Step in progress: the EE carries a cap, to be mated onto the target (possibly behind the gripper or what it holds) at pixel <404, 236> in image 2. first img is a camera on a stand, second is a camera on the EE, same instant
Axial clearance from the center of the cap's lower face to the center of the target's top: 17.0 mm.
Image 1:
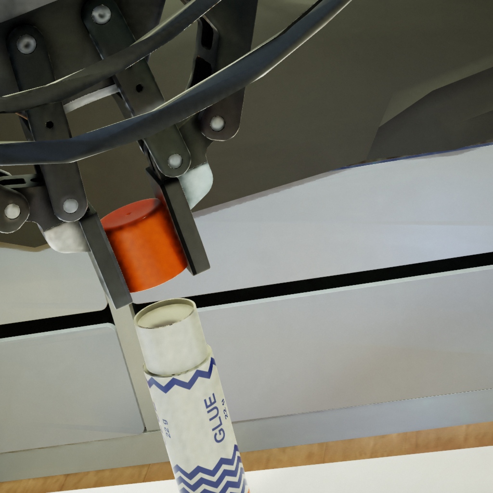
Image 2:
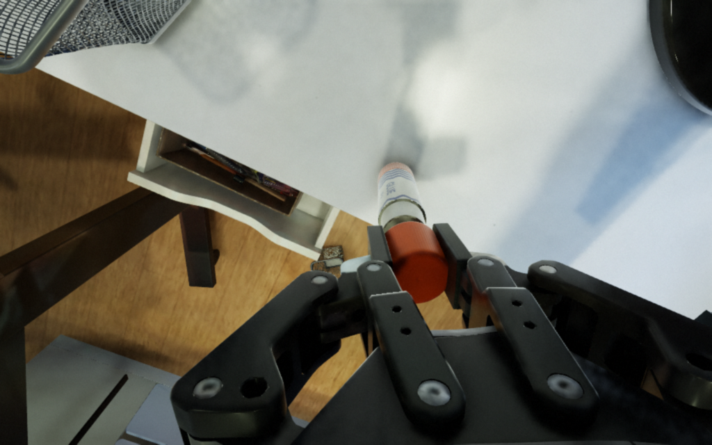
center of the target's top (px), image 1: (164, 313)
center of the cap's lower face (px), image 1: (153, 274)
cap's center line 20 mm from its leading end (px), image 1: (133, 225)
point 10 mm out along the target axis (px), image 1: (157, 288)
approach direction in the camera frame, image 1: [0.22, 0.90, 0.38]
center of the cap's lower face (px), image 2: (408, 246)
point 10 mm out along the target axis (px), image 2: (405, 245)
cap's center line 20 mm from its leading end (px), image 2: (416, 273)
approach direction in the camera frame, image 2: [0.05, -0.40, 0.91]
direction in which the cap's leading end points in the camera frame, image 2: [-0.05, -0.48, 0.87]
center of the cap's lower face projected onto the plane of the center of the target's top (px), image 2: (405, 231)
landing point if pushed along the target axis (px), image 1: (165, 316)
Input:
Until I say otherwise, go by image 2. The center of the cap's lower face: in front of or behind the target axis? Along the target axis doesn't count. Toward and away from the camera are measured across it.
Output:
in front
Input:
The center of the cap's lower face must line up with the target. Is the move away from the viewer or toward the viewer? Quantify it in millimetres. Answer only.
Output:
away, 2.8 mm
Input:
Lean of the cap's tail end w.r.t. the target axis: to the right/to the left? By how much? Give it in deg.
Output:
right, 5°
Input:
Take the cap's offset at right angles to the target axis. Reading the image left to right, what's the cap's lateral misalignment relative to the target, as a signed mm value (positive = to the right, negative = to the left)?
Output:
+0.9 mm
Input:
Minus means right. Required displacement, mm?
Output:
0.9 mm
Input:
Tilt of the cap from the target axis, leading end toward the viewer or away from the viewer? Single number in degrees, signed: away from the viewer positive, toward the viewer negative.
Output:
-6
